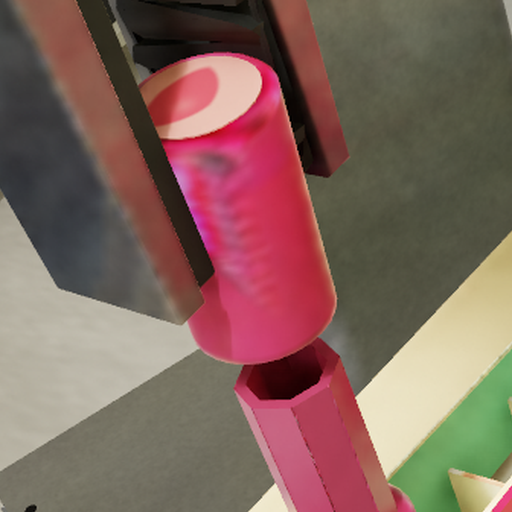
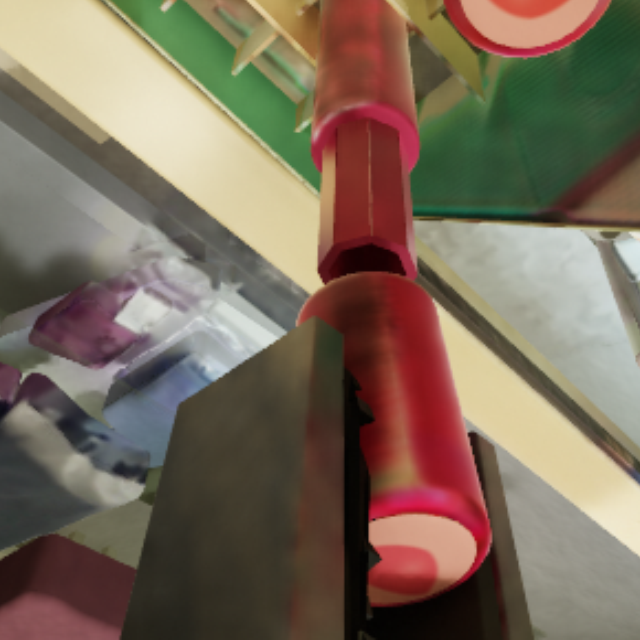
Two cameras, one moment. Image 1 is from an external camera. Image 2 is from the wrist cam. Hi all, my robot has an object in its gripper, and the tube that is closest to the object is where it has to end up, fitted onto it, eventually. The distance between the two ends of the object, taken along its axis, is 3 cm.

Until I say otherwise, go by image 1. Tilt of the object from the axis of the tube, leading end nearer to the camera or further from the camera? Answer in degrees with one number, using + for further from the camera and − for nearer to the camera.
5
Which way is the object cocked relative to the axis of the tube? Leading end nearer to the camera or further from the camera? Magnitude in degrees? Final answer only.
Further, 5°
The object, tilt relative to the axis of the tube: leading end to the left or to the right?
Left
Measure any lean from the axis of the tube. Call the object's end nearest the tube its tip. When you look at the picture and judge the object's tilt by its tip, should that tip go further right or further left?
The tip should go further right.
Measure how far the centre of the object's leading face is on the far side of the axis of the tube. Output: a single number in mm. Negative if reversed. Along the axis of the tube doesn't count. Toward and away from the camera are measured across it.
0.2
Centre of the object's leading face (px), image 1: (263, 314)
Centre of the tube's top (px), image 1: (286, 372)
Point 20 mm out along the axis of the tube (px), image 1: (231, 239)
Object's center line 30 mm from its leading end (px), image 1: (195, 97)
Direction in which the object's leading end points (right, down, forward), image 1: [0.28, 0.70, 0.66]
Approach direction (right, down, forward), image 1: [0.35, 0.73, 0.59]
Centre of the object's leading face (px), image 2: (367, 323)
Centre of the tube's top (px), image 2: (368, 272)
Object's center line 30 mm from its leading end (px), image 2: (399, 559)
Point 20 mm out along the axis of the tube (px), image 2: (370, 401)
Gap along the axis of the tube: 8.9 mm
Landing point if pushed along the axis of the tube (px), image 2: (366, 271)
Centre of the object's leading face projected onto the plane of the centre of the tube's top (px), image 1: (287, 371)
